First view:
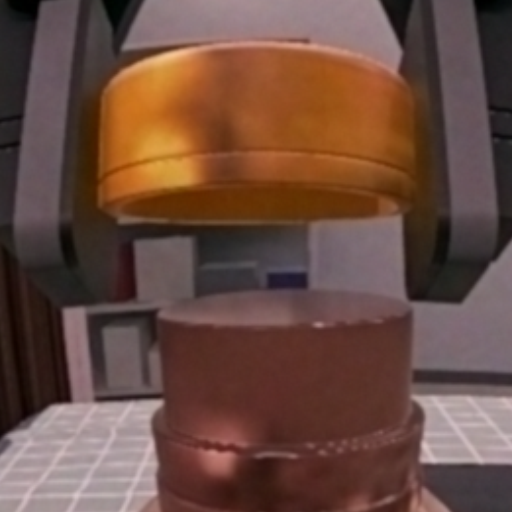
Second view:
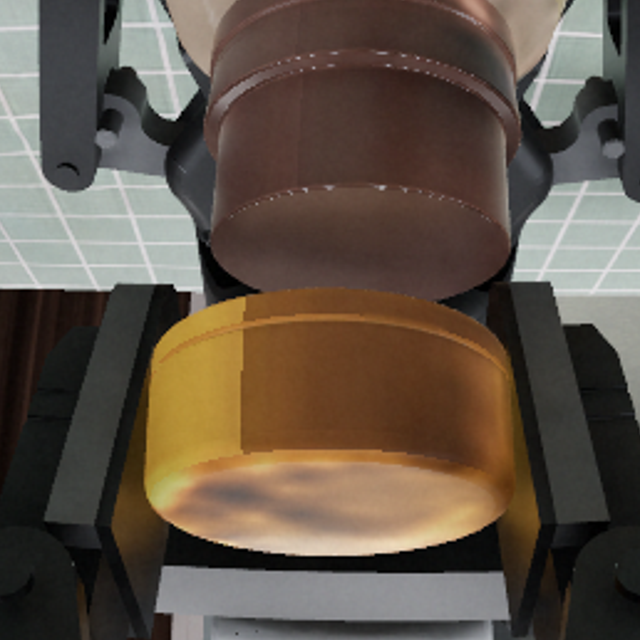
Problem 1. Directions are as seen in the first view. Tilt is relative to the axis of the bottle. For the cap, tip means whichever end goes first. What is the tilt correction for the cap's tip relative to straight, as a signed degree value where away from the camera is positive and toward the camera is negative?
+7.7°

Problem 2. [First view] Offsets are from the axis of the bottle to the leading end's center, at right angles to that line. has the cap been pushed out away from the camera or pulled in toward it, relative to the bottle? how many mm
pulled in toward the camera, 3 mm

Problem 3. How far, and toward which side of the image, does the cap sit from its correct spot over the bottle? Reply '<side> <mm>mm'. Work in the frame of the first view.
left 3mm

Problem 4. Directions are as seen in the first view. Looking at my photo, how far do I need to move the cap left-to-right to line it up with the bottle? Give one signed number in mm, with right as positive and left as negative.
+3 mm
